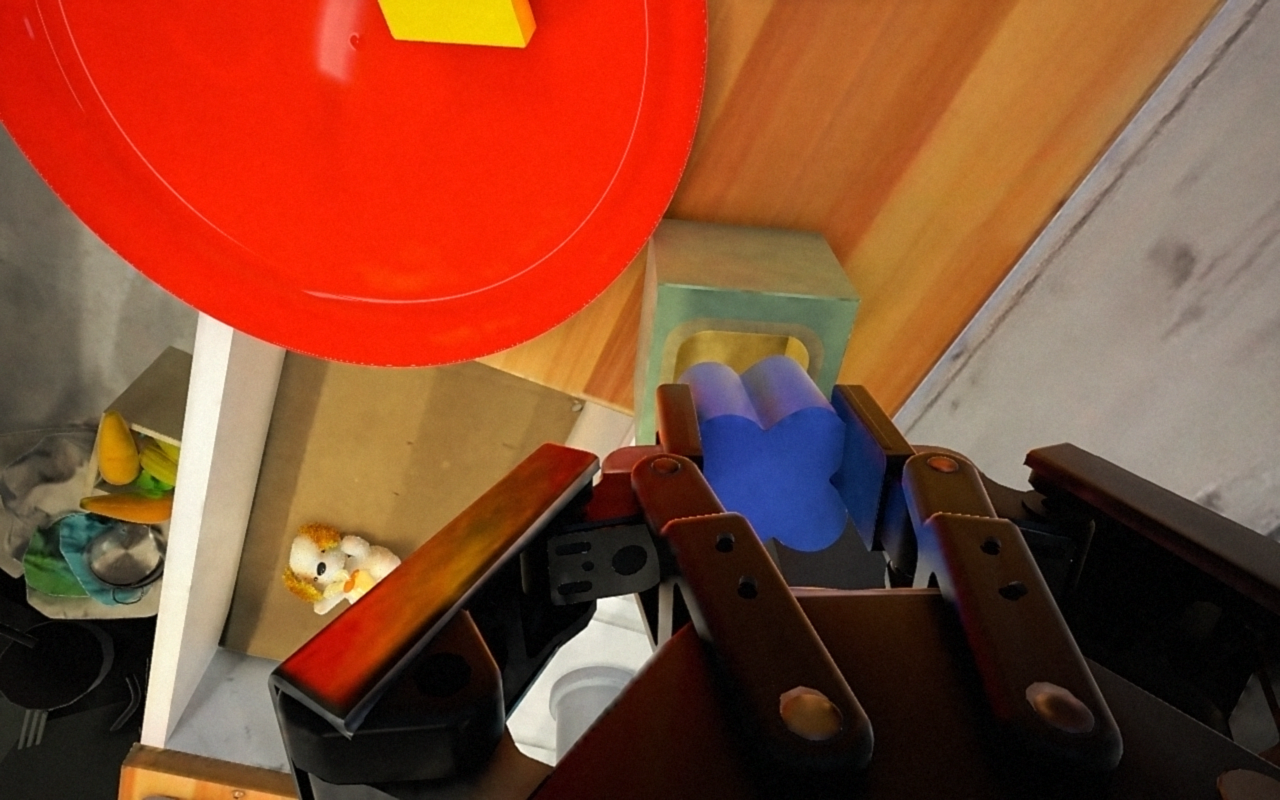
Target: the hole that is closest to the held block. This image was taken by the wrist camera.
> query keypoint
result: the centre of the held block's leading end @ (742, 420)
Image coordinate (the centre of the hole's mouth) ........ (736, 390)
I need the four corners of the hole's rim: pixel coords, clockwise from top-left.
(680, 327), (815, 338), (786, 446), (664, 437)
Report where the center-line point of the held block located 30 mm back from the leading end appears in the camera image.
(761, 467)
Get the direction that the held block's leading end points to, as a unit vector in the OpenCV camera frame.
[-0.02, -0.34, 0.94]
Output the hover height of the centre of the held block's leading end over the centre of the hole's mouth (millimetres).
12 mm
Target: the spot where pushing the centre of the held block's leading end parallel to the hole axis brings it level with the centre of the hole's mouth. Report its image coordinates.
(737, 396)
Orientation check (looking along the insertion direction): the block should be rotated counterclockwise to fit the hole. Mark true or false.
False
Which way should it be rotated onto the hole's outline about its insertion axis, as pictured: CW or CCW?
CW
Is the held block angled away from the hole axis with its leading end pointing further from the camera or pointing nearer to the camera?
Further
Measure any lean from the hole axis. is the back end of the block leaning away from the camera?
no
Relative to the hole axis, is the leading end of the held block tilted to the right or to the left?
Left
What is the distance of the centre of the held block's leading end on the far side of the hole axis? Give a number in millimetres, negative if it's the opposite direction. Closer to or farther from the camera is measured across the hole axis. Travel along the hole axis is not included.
2
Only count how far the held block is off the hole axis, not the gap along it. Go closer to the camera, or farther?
Closer.
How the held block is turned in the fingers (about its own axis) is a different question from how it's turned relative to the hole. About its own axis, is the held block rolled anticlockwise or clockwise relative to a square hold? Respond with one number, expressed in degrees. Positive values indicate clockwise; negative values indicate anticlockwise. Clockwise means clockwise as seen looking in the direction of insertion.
-5
